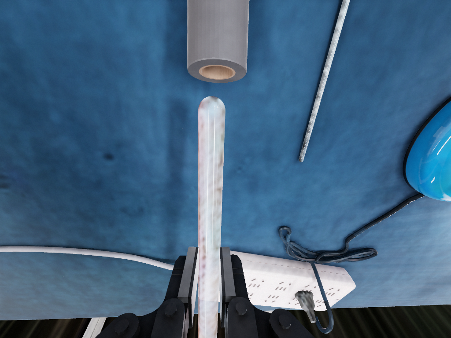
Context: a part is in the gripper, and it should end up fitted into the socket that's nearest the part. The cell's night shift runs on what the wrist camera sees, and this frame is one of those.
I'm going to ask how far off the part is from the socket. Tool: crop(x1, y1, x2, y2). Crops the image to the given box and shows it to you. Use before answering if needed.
crop(130, 20, 300, 190)
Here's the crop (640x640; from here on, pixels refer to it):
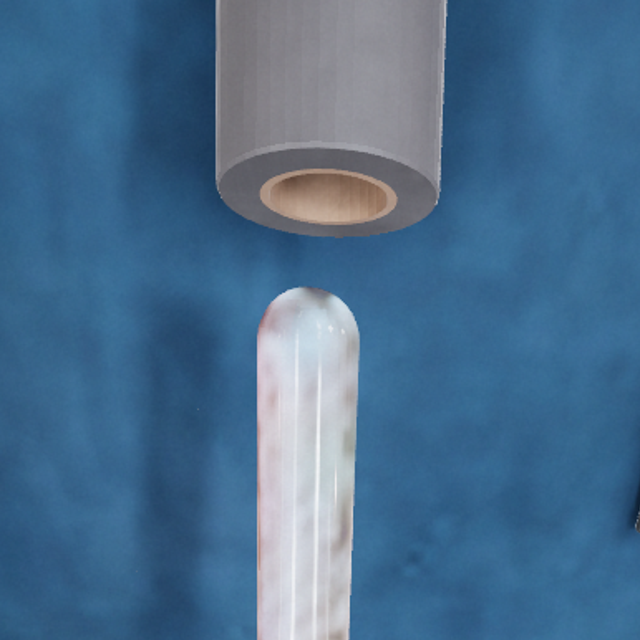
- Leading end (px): (309, 286)
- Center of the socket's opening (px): (328, 199)
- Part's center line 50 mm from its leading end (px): (303, 608)
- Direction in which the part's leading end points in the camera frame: [0.04, -0.96, -0.26]
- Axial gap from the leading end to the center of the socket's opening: 12.3 mm
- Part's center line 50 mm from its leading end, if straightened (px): (304, 621)
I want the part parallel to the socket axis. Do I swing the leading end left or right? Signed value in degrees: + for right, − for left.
0
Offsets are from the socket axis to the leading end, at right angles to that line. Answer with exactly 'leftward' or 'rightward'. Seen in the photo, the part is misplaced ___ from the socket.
leftward
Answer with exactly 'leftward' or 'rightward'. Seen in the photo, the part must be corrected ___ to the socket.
rightward
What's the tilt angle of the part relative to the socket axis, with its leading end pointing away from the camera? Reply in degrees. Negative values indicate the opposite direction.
-9
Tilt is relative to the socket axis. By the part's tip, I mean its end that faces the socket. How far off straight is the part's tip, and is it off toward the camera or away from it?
9°, toward the camera
